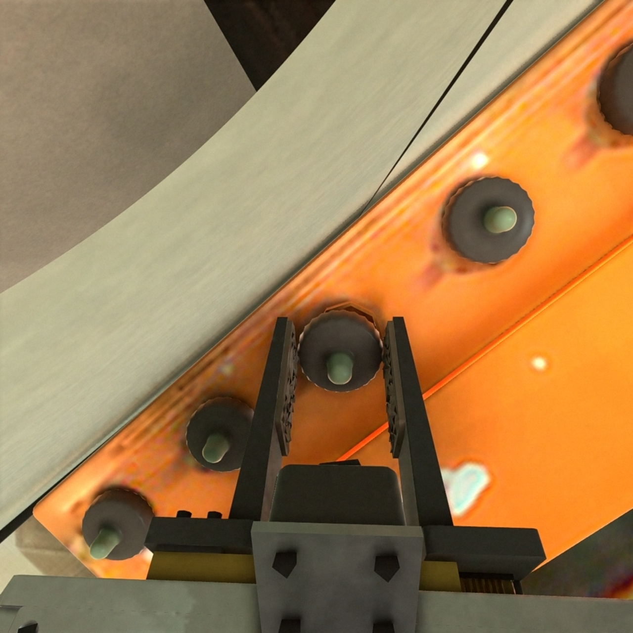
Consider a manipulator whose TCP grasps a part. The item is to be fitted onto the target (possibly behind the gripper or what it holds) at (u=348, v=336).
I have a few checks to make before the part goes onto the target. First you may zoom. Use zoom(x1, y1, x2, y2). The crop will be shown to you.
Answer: zoom(260, 290, 420, 450)
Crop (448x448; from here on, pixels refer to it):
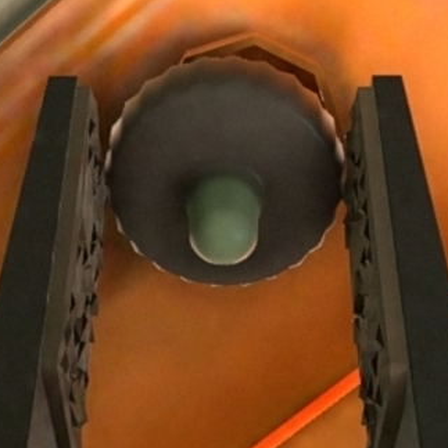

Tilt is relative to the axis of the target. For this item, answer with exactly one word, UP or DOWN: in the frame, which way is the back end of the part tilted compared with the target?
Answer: DOWN

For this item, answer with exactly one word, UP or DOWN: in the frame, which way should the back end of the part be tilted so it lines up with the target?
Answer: UP

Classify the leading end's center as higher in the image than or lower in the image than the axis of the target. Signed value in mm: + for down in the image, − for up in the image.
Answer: 3.3

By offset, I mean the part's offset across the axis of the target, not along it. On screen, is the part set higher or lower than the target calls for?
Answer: lower

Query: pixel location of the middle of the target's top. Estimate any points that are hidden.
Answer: (247, 130)

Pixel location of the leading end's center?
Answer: (224, 159)

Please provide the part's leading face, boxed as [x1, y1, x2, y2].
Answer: [108, 52, 341, 258]

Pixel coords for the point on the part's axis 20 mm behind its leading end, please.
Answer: (223, 228)

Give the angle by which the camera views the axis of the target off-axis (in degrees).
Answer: 13°

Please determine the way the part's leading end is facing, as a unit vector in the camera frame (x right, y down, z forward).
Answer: [0.06, -0.40, 0.91]

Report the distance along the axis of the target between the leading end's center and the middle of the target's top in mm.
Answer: Hard to tell from nearly end-on: probably 0 to 13 mm. A look from the side would help.

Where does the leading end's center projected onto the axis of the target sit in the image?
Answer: (248, 139)

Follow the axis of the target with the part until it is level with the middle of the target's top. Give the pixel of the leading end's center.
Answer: (224, 149)

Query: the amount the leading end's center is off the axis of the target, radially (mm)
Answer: 4.9 mm
